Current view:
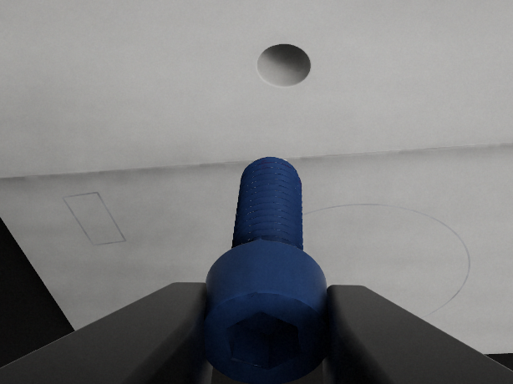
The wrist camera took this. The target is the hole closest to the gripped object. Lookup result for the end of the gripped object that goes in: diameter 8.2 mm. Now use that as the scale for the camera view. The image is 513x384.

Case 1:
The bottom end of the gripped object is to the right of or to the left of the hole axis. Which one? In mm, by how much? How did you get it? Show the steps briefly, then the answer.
Leading end at x=270, y=182, hole at x=283, y=66
Gap along the axis ≈ 29.4 mm
Pushed straight in, it lands at x=274, y=53
Its miss has a component of 9.6 px left
Scale that way ≈ 5.89 px/mm
Offset = 9.6 / 5.89 = 1.6 mm
Answer: 1.6 mm left
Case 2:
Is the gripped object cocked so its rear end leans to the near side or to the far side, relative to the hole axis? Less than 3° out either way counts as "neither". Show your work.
If it were straight, the gripped object would be seen about 48° from end-on
It's seen about 33° from end-on
Its rear end leans 48 - 33 = 15° to the near side, so its leading end points to the far side
Answer: near side
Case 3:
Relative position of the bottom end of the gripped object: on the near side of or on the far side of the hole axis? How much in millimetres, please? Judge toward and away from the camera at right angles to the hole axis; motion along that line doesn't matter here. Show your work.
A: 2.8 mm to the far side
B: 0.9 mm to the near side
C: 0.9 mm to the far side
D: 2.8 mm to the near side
Leading end at x=270, y=182, hole at x=283, y=66
Gap along the axis ≈ 29.4 mm
Pushed straight in, it lands at x=274, y=53
Its miss has a component of 13.3 px to the near side
Scale that way ≈ 4.77 px/mm
Offset = 13.3 / 4.77 = 2.8 mm
Answer: D
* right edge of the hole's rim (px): x=310, y=67
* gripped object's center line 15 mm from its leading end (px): x=268, y=254
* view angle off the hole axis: 37°
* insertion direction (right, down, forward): [0.01, -0.70, 0.71]
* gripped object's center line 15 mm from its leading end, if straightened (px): x=268, y=276
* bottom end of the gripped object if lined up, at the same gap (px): x=282, y=196
